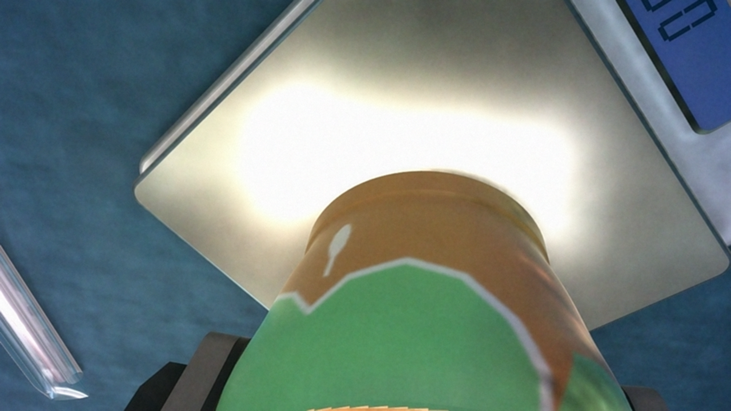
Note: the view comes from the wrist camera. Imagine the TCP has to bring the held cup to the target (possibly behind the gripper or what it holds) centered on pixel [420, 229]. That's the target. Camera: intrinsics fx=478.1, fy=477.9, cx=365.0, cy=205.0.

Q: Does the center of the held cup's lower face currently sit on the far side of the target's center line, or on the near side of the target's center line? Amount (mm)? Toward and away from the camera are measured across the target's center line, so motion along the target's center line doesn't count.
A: 1.2 mm to the far side
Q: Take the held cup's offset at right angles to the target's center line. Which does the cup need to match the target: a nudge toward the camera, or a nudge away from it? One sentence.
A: It needs a nudge toward the camera.
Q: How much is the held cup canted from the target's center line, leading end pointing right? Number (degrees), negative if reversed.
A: 0
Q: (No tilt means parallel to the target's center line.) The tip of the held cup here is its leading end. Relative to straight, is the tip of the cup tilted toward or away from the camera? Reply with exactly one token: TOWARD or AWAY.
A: TOWARD
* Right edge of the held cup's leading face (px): (543, 268)
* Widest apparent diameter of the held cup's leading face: 237 px
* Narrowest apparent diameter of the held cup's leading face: 163 px
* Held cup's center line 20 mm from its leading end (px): (420, 347)
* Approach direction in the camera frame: [0.11, -0.53, 0.84]
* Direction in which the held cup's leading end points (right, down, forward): [0.11, -0.64, 0.76]
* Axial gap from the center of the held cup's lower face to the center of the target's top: 10.5 mm
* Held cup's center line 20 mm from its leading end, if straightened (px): (422, 336)
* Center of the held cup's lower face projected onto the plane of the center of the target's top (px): (423, 233)
